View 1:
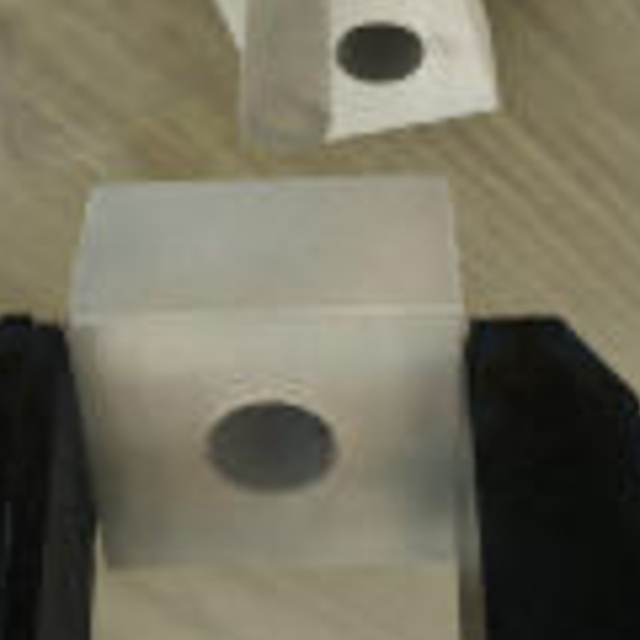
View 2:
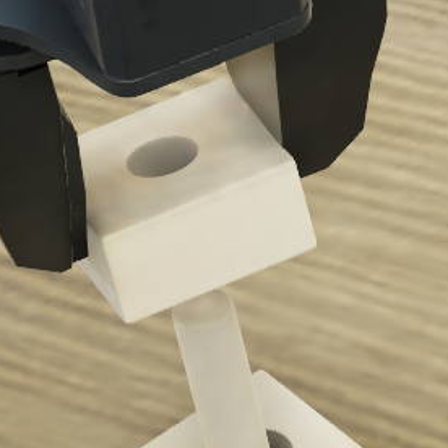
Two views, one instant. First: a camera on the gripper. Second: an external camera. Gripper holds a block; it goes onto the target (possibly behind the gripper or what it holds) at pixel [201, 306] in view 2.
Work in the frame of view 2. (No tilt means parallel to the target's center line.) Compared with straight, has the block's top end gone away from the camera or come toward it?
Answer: Away
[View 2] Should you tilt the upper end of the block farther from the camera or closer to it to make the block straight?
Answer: closer
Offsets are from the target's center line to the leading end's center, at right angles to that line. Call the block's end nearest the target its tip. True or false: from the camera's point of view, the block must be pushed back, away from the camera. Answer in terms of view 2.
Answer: True
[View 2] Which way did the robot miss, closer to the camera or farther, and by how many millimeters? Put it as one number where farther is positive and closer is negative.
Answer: -3.9 mm
